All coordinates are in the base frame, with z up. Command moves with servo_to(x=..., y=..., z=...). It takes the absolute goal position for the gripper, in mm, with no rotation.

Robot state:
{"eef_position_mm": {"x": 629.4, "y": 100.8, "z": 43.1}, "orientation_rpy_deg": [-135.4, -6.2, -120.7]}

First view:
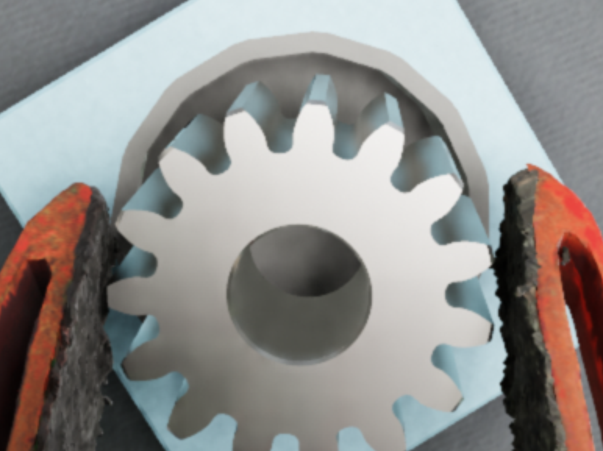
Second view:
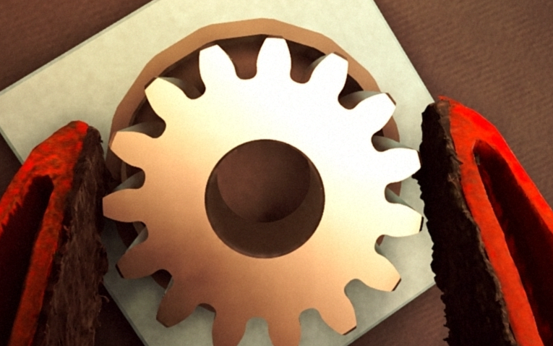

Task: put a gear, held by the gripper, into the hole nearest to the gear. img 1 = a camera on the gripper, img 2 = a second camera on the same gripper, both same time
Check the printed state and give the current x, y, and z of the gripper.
{"x": 629.4, "y": 100.8, "z": 43.1}

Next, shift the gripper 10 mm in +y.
servo_to(x=629.4, y=110.8, z=43.1)
